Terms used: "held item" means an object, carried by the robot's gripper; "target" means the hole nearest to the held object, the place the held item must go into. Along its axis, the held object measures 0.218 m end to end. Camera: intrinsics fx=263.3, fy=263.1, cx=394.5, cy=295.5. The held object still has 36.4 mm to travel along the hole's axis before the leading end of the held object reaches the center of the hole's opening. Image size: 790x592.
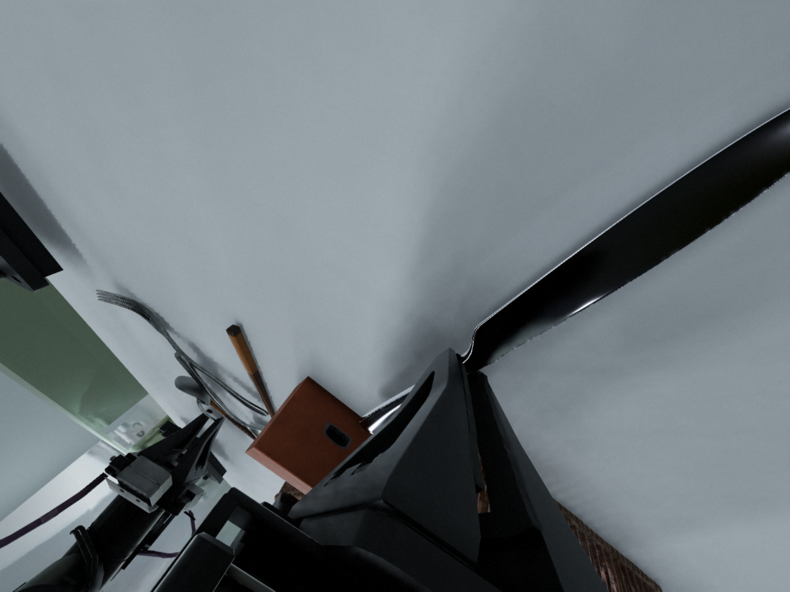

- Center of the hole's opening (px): (337, 436)
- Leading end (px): (366, 428)
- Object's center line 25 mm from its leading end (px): (383, 417)
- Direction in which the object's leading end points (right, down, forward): [-0.51, 0.60, 0.62]
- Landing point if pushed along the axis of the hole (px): (343, 436)
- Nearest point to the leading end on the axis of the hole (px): (359, 428)

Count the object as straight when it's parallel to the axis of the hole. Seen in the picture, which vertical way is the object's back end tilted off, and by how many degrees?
Up, 7°

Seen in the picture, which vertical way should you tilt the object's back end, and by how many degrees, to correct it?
Down, 7°

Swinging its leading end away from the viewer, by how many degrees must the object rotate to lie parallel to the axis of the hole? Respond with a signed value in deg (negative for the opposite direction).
-1

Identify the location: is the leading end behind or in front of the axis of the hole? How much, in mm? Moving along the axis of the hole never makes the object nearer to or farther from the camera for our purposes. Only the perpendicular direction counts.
Behind, 5 mm
